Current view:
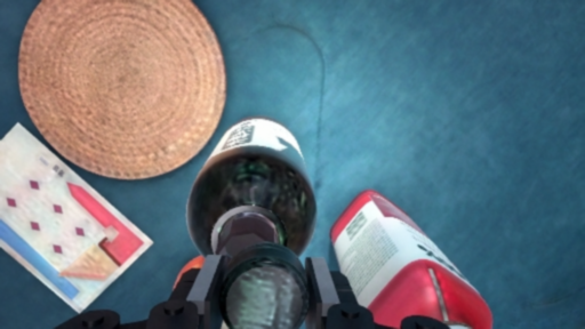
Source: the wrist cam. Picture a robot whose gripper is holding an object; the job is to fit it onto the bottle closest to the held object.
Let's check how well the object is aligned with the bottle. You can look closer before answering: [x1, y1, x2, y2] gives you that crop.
[210, 169, 370, 329]
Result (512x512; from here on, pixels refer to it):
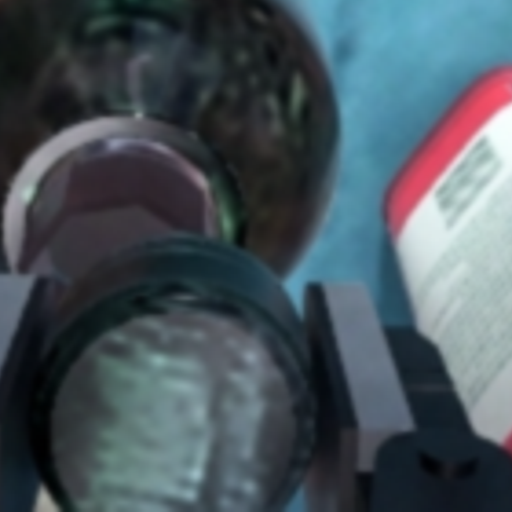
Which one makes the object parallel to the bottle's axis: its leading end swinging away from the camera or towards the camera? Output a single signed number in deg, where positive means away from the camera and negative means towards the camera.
-6.9
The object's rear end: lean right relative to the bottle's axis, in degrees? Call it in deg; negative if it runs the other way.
-0.6
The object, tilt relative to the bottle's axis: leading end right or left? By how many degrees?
0.6 degrees right
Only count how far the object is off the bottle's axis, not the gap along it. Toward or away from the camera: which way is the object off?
Away from the camera
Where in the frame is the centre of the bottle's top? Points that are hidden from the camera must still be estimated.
(117, 288)
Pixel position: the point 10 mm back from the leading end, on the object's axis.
(175, 394)
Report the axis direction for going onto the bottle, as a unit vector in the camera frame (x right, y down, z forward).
[-0.05, -0.22, 0.97]
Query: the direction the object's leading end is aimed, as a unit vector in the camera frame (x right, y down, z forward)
[-0.05, -0.10, 0.99]
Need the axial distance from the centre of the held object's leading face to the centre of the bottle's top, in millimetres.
8.3
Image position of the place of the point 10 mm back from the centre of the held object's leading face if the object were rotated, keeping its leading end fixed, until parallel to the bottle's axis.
(175, 404)
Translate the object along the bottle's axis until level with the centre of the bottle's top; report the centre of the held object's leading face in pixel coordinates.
(177, 322)
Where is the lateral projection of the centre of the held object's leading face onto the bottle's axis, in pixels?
(113, 321)
